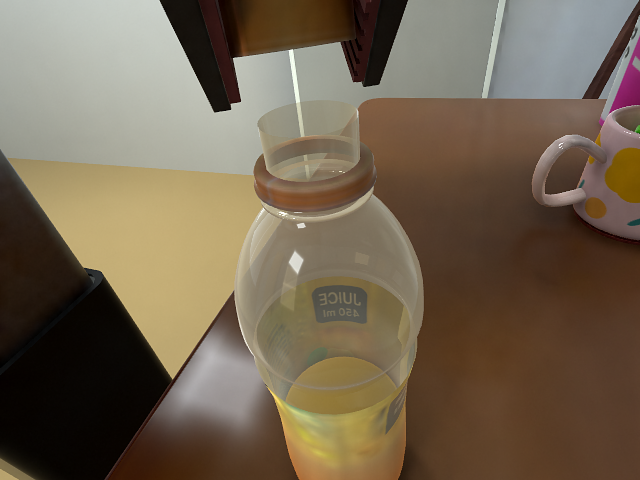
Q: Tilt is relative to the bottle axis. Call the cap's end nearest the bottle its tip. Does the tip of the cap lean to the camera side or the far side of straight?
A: It leans to the camera side, by 9°.
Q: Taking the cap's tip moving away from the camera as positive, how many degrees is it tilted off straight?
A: -9°
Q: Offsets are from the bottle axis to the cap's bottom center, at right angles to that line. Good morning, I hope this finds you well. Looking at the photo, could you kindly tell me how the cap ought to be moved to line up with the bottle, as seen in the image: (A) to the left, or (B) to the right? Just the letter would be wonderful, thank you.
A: B
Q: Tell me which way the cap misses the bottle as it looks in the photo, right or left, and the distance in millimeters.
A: Left, 1.9 millimeters
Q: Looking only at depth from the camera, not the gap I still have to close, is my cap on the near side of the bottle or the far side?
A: It's on the far side.
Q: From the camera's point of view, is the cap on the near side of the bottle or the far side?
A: The far side.
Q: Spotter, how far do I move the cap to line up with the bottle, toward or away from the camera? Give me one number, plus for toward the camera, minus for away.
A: +9.9 mm
